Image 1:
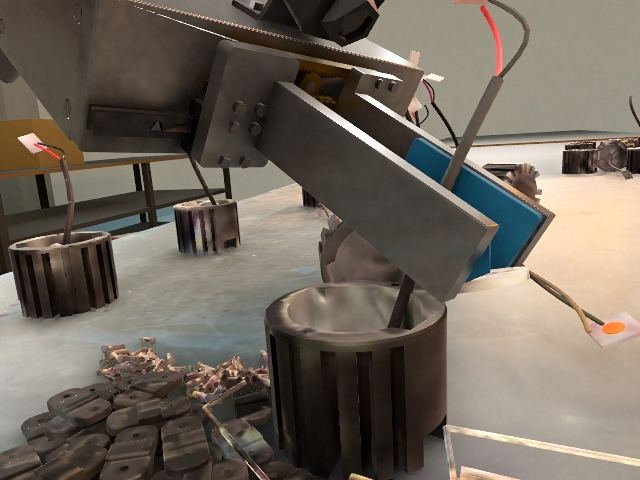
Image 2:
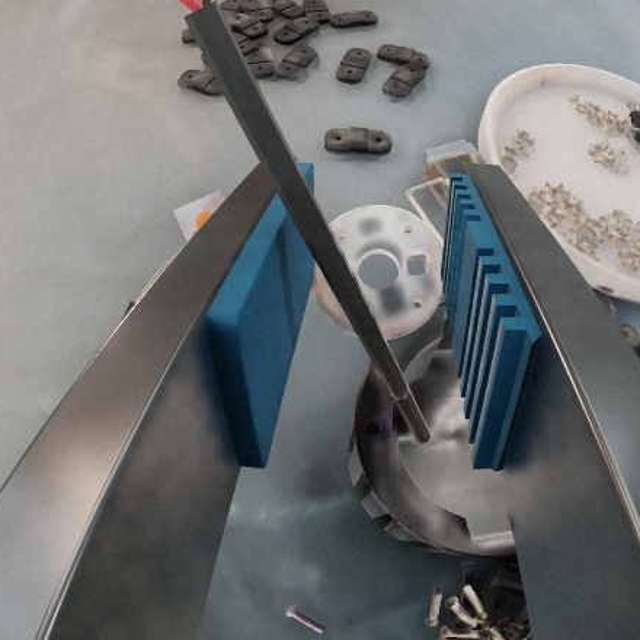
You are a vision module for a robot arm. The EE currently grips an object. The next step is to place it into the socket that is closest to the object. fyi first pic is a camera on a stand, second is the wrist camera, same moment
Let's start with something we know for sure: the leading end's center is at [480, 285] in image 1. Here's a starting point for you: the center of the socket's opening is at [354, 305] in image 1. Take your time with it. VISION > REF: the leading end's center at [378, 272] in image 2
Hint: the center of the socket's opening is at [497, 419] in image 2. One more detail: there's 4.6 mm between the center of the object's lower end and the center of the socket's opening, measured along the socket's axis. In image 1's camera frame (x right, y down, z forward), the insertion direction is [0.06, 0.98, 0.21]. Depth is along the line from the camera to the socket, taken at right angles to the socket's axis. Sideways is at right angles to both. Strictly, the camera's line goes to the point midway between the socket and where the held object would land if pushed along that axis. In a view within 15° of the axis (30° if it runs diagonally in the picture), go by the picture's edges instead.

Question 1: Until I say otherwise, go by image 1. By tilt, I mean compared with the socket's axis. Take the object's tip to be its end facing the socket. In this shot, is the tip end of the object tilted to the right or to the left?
It's tilted to the right.
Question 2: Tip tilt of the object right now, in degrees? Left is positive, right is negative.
-10°
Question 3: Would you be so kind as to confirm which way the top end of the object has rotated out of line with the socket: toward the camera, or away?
Away
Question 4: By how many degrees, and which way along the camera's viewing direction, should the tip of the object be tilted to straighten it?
12° away from the camera
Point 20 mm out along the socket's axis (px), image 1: [350, 236]
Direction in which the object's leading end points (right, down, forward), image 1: [0.19, 0.98, -0.04]
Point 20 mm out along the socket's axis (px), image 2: [539, 385]
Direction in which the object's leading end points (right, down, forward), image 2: [-0.04, 0.37, 0.93]
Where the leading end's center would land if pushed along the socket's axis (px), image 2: [375, 284]
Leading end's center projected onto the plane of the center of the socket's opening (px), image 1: [480, 301]
